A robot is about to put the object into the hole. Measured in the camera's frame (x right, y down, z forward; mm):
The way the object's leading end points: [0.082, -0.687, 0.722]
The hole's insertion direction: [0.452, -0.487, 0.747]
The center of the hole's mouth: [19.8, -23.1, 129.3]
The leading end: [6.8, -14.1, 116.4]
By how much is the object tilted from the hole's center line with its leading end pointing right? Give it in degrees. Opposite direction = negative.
-22
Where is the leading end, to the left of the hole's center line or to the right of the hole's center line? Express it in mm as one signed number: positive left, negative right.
4.5
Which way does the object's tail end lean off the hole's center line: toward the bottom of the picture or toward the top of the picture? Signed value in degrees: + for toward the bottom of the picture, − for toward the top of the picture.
10
